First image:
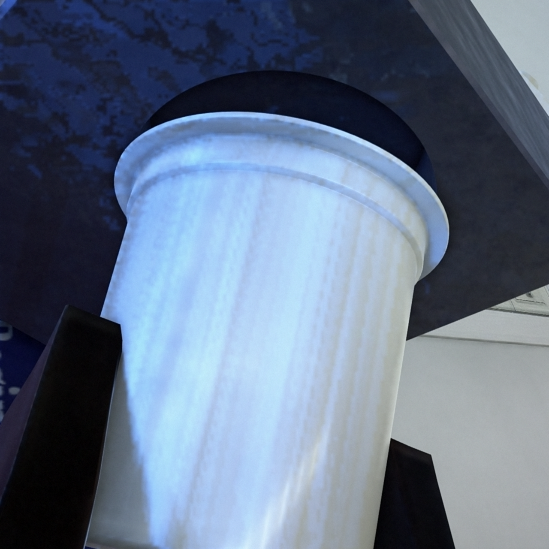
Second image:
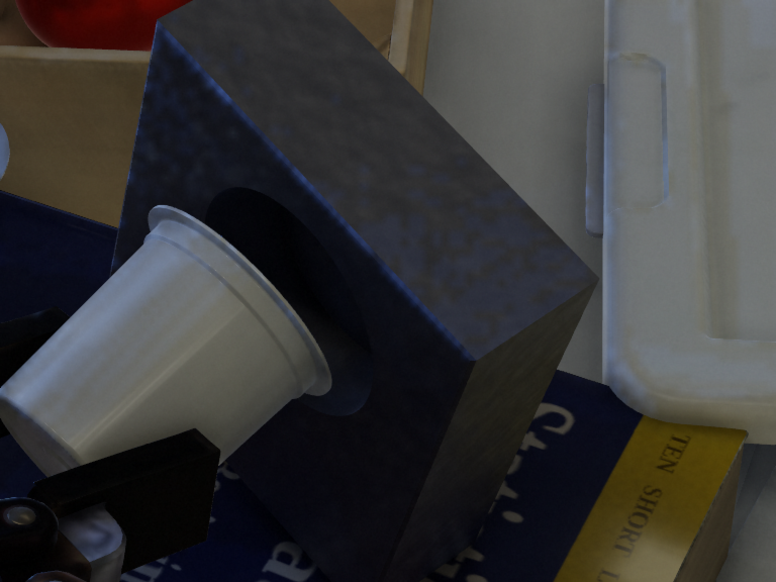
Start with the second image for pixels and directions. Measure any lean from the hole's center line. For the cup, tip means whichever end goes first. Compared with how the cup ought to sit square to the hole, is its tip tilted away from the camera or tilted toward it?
Toward it
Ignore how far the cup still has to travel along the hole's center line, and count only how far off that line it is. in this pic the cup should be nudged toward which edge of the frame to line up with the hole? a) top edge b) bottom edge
b
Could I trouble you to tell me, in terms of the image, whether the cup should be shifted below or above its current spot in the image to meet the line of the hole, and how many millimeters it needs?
Below, 5.0 mm
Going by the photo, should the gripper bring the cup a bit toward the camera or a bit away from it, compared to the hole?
A bit away from the camera, 2.5 mm.
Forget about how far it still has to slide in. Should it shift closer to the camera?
No
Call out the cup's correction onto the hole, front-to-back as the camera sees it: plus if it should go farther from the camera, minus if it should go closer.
+2.5 mm
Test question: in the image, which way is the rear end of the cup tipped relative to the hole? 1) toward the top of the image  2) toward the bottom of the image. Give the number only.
2
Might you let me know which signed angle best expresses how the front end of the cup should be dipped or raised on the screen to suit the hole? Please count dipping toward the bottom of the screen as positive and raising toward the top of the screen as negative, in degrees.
+12°
